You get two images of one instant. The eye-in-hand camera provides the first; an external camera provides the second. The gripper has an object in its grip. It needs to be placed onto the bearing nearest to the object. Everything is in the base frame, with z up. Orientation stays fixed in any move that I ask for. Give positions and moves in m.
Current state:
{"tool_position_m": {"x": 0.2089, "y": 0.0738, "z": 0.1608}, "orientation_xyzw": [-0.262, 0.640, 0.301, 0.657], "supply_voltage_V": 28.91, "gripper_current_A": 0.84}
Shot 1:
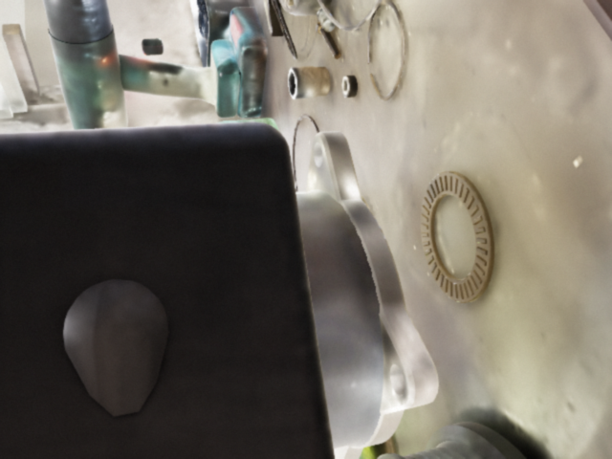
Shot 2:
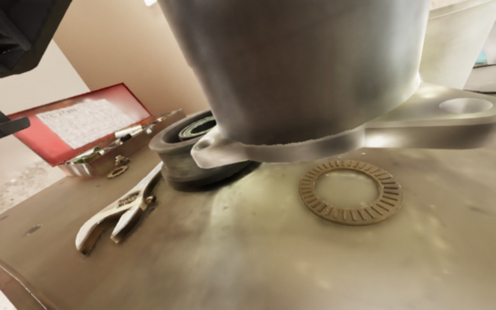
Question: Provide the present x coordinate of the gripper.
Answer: 0.2089
